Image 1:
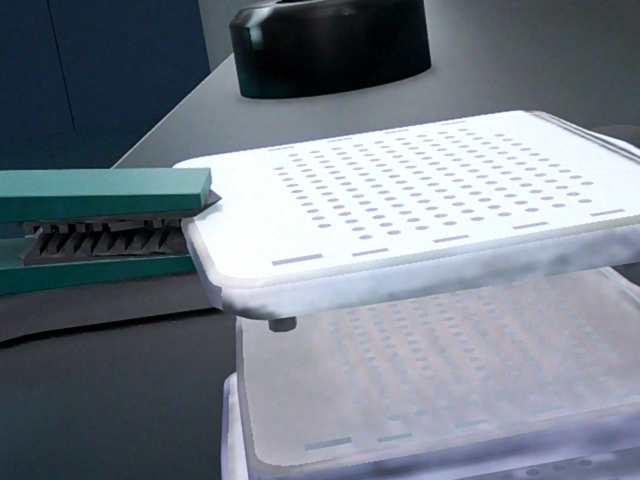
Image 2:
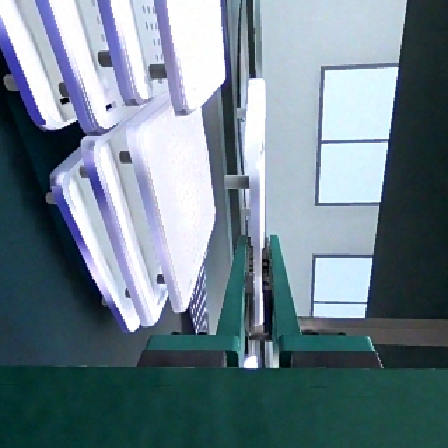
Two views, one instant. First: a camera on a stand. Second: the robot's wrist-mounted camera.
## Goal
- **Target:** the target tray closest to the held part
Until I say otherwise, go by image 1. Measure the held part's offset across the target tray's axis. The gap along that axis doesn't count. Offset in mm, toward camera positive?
4.6 mm

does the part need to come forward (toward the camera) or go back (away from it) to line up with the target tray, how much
back, 4.6 mm

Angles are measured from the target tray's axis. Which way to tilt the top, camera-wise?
Away from the camera.

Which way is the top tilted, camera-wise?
Toward the camera.

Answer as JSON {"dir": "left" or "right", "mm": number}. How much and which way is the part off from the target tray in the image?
{"dir": "left", "mm": 8.8}

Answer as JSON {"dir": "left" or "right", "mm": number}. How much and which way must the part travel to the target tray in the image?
{"dir": "right", "mm": 8.8}

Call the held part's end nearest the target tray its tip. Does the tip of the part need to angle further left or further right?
Further right

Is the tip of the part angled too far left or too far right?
Too far left

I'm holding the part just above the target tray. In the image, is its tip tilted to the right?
No
